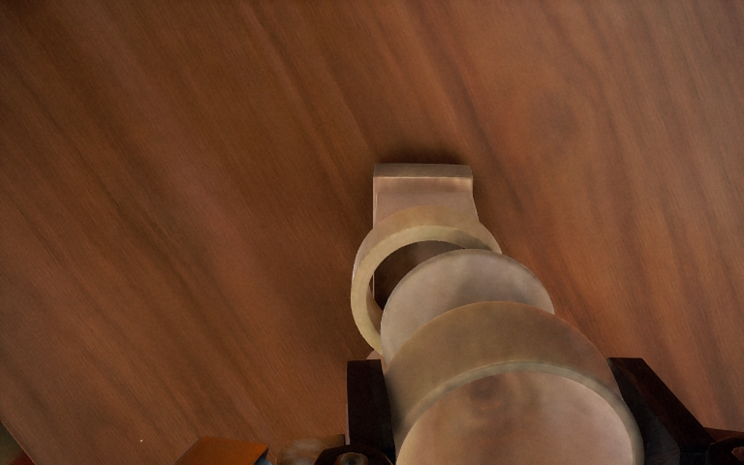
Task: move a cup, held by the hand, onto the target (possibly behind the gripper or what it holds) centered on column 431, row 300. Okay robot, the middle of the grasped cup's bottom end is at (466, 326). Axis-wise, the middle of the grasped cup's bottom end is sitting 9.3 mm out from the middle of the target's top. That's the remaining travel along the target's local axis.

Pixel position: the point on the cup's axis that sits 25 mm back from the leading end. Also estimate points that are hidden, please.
(483, 380)
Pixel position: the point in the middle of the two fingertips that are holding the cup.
(489, 398)
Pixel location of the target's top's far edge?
(440, 370)
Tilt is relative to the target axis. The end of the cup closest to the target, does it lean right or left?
It leans left.
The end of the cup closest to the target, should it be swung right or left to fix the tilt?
It should be swung right.
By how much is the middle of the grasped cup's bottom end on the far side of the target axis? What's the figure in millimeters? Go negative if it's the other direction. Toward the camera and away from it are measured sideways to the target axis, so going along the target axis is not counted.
3.4
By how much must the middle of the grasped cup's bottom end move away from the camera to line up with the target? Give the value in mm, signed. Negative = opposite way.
-3.4
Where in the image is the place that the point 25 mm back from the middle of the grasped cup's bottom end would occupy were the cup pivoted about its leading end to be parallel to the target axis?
(475, 383)
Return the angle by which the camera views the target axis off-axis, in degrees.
26.7
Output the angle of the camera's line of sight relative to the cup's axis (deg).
28.6
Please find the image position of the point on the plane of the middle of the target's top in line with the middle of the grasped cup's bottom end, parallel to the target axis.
(463, 309)
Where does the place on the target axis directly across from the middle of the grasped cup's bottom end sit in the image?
(432, 318)
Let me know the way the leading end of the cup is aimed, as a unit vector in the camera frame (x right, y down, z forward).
[-0.04, -0.35, 0.93]
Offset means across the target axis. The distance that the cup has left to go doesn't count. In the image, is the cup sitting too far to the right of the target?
Yes
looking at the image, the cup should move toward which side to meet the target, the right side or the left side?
the left side
